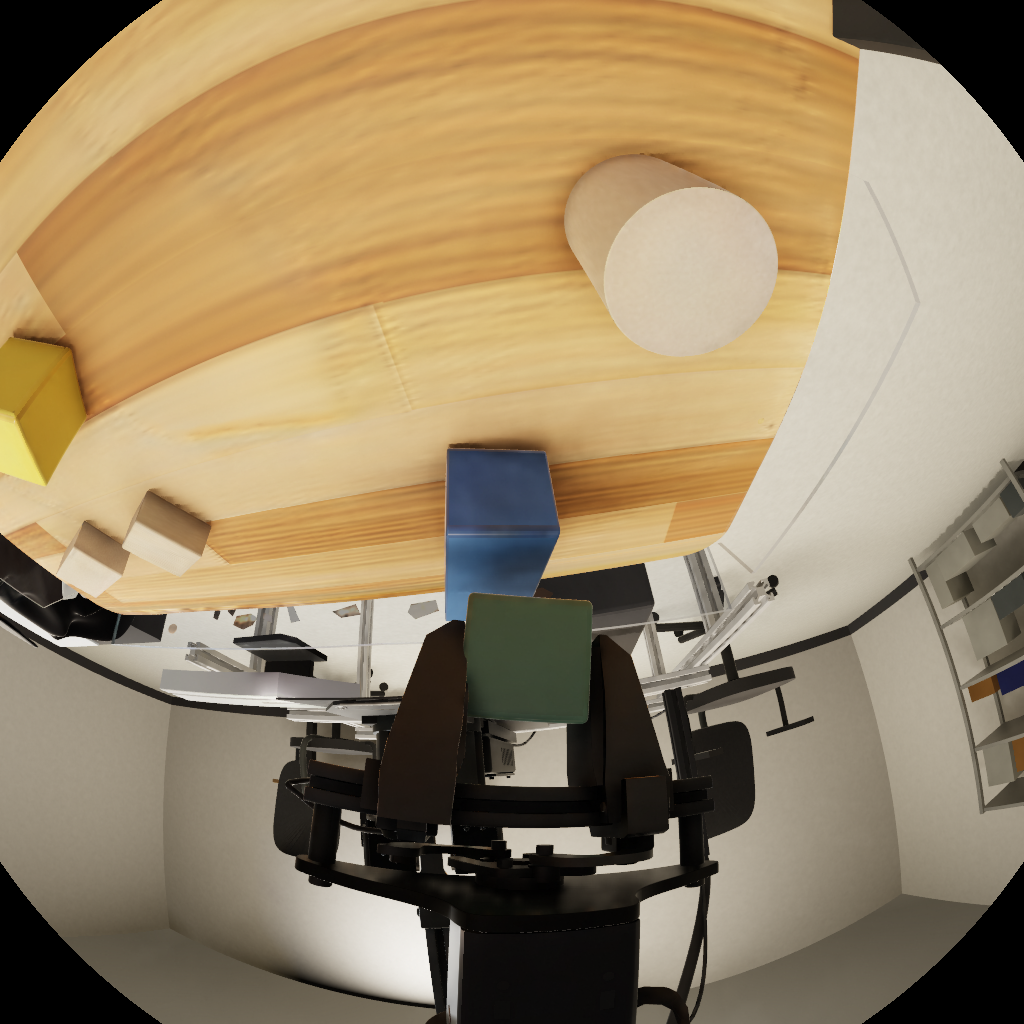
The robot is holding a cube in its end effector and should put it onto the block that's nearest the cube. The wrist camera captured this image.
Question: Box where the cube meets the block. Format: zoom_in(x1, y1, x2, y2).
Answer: zoom_in(330, 390, 750, 810)
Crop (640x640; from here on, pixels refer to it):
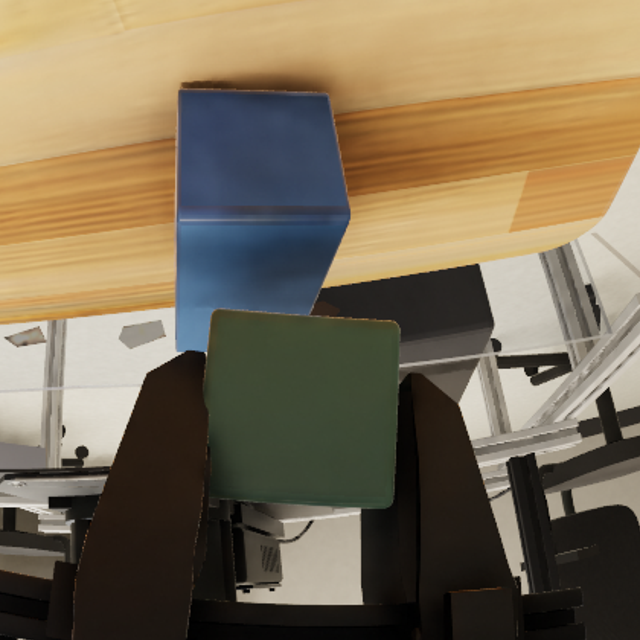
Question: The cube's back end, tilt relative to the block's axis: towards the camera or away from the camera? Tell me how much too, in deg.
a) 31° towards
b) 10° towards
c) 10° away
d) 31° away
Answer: c
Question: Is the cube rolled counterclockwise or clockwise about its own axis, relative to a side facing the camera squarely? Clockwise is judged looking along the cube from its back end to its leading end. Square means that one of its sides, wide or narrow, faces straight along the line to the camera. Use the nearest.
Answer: clockwise
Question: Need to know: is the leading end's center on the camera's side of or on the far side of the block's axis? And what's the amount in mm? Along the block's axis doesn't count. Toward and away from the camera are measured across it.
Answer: 9.6 mm to the camera's side
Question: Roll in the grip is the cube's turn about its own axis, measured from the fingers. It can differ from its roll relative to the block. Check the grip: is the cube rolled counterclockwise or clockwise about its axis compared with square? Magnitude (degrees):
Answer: 7° counterclockwise
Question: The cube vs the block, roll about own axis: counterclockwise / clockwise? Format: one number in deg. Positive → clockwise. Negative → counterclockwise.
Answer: -7
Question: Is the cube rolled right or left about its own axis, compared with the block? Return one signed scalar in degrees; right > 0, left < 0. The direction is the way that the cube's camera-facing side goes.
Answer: -7
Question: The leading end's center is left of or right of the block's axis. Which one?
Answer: right
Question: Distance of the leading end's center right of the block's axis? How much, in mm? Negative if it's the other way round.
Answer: +9.5
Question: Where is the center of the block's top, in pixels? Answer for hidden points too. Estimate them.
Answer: [247, 300]
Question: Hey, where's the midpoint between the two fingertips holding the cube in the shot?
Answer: [294, 399]
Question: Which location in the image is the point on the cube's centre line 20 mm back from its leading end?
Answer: [293, 443]
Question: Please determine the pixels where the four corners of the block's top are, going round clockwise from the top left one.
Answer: [175, 218], [353, 218], [295, 352], [175, 354]
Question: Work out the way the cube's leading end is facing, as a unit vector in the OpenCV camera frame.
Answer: [0.08, -0.90, 0.42]
